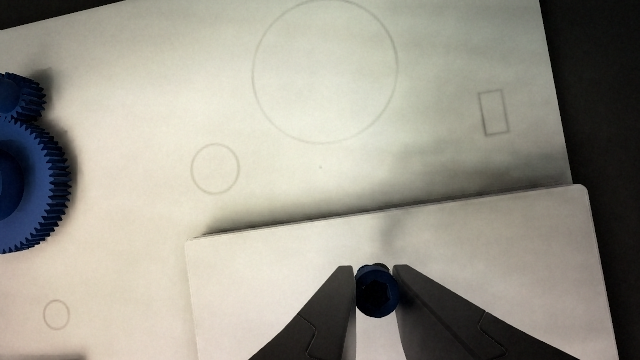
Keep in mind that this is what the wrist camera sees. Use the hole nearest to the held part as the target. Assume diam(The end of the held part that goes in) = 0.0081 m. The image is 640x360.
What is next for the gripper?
Swing the held part's tail end 6° left and 4° toward the bottom of the picture, pivoting on its leading end. Shift the held part 4 mm right and 2 mm toward the bottom of the picture. Then push it straight in.
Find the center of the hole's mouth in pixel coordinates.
(378, 275)
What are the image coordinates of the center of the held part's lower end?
(367, 276)
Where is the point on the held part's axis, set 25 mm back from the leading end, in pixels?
(375, 291)
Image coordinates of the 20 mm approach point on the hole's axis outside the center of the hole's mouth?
(379, 289)
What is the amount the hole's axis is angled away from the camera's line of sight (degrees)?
12°
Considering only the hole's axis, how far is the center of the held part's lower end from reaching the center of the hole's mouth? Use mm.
Unclear from nearly end-on: probably 9 to 24 mm. A side view would help.
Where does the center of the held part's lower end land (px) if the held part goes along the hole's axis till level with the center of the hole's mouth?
(368, 269)
